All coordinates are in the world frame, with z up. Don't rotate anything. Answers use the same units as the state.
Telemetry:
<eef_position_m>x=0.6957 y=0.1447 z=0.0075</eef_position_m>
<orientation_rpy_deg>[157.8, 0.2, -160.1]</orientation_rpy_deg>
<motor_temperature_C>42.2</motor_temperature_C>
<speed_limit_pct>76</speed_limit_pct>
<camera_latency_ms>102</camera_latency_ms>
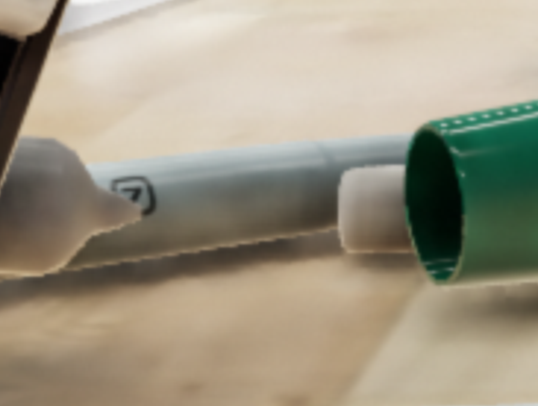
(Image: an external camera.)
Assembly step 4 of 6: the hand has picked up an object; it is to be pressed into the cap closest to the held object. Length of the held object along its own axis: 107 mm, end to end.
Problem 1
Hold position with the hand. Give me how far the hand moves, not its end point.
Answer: x=0.0000 y=0.0000 z=0.0000

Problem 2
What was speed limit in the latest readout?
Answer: 76%
